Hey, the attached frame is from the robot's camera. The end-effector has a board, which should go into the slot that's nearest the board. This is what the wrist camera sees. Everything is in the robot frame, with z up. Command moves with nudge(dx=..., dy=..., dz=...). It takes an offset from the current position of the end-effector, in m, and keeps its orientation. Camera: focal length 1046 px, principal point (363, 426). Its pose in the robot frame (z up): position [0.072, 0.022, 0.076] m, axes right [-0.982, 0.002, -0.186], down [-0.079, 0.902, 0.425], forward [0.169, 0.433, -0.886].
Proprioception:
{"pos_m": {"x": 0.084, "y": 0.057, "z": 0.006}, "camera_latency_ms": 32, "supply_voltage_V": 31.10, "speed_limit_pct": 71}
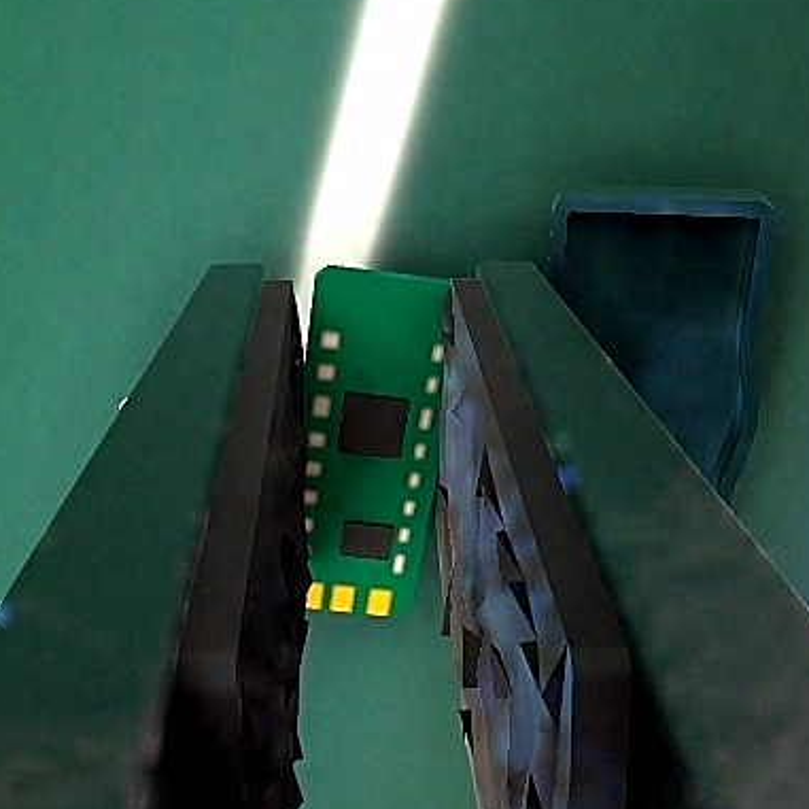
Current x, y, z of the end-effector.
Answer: {"x": 0.084, "y": 0.057, "z": 0.006}
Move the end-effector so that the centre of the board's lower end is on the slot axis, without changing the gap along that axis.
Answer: nudge(dx=-0.020, dy=-0.003, dz=0.000)
